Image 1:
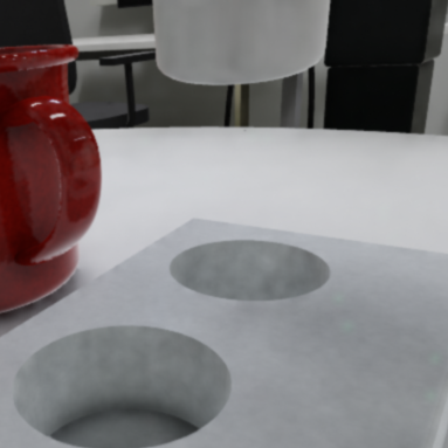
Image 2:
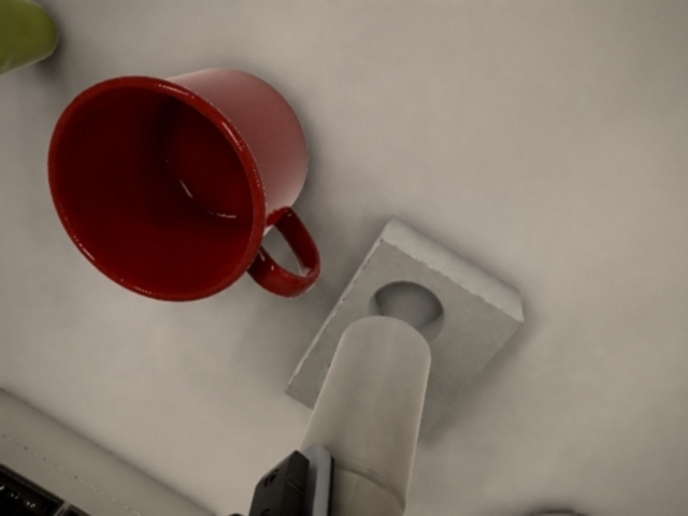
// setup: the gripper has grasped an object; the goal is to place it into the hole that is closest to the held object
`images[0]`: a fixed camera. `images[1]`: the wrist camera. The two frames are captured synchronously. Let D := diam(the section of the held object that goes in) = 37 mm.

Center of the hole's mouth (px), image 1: [247, 266]
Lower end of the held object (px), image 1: [237, 64]
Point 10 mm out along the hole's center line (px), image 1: [248, 227]
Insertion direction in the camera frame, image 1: [0.07, 0.91, 0.40]
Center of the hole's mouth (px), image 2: [405, 315]
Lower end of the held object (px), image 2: [385, 348]
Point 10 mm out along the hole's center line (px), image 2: [402, 326]
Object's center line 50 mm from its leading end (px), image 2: [357, 450]
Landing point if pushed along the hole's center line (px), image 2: [400, 296]
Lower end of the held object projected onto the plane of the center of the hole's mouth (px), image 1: [232, 251]
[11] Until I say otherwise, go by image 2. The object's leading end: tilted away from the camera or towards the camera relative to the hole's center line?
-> Towards
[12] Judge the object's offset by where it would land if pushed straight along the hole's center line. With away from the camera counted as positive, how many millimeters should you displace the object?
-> 10 mm
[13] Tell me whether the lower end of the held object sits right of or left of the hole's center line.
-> Left
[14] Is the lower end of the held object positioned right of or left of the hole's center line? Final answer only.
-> Left
